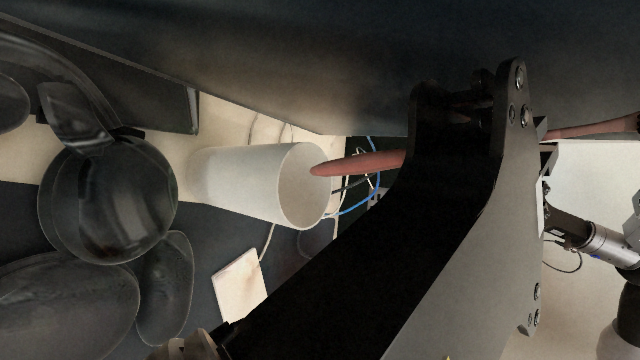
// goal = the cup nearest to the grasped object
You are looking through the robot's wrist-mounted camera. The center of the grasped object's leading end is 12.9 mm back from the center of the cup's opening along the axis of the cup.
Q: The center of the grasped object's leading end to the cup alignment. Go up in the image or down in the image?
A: Down
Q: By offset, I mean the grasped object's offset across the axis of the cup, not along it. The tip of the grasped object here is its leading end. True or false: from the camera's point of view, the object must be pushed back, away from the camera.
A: True
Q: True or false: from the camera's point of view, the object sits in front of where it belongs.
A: True
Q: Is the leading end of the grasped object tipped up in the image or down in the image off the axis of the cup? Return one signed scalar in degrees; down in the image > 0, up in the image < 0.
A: 9
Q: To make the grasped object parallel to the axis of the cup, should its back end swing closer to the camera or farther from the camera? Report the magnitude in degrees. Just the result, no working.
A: 0°
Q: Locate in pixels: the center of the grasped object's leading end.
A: (310, 171)
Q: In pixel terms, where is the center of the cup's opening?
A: (307, 186)
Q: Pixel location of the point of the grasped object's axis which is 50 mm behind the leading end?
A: (370, 162)
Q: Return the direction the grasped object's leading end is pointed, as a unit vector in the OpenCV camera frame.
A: [-0.81, 0.10, 0.58]
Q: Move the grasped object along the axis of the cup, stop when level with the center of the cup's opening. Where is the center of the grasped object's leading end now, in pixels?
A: (297, 170)
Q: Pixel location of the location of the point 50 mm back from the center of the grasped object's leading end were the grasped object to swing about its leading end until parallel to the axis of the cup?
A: (369, 175)
